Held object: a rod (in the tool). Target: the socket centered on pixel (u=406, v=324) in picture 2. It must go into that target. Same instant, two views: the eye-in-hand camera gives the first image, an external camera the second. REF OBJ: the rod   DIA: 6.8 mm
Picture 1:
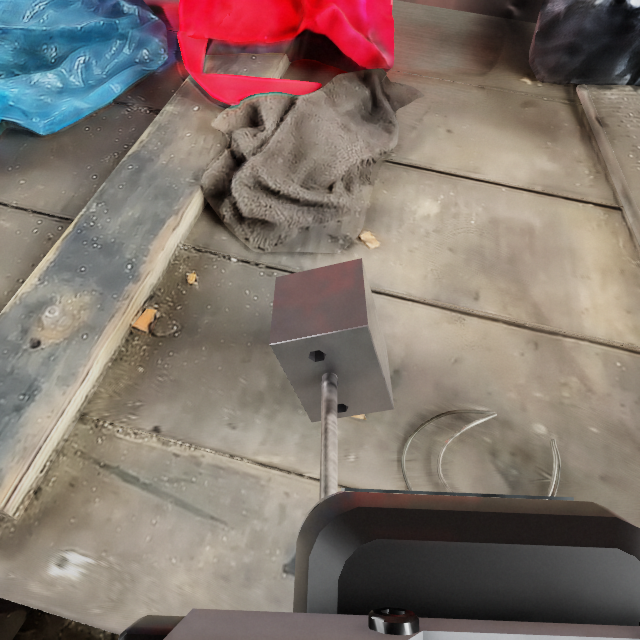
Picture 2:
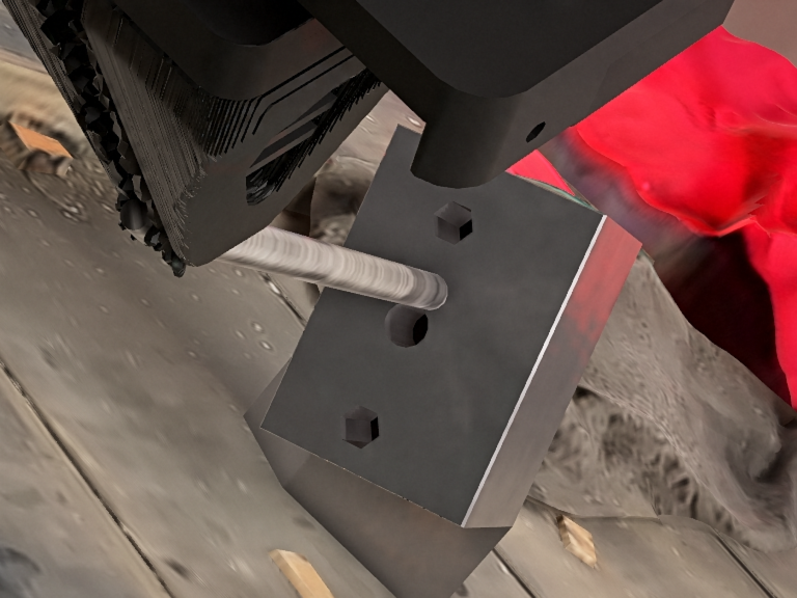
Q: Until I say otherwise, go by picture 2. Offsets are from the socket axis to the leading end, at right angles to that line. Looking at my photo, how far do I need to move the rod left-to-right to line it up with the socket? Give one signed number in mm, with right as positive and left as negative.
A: -5.0 mm
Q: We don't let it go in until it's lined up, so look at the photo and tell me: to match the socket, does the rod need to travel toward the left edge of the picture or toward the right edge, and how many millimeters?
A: Toward the left edge, 5.0 mm
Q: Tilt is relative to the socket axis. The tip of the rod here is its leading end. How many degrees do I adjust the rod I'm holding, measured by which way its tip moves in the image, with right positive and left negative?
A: -3°
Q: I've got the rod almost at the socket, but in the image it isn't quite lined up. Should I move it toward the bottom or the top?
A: bottom
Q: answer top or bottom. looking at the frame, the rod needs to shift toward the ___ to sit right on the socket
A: bottom
